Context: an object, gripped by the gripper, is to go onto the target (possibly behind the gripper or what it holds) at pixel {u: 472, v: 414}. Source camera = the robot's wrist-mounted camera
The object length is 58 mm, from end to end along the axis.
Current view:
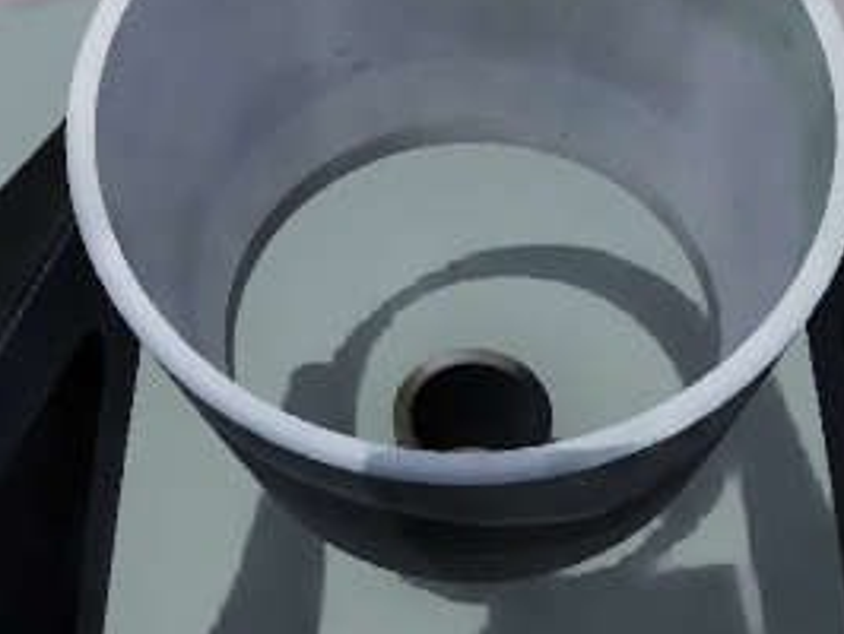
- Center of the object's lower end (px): (473, 343)
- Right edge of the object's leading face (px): (731, 336)
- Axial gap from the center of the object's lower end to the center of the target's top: 16.1 mm
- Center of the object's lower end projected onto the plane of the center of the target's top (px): (472, 392)
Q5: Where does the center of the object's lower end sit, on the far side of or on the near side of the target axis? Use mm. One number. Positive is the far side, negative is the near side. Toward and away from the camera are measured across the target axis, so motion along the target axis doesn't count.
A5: 2.9
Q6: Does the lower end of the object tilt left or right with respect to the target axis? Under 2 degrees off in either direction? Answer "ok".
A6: ok
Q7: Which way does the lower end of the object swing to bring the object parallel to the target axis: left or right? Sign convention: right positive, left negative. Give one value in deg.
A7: -1
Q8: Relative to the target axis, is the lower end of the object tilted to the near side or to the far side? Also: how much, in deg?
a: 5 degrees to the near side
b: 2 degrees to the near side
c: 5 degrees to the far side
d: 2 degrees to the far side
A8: c
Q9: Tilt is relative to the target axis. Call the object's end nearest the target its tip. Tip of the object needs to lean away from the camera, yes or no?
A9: No
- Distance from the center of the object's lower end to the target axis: 2.9 mm
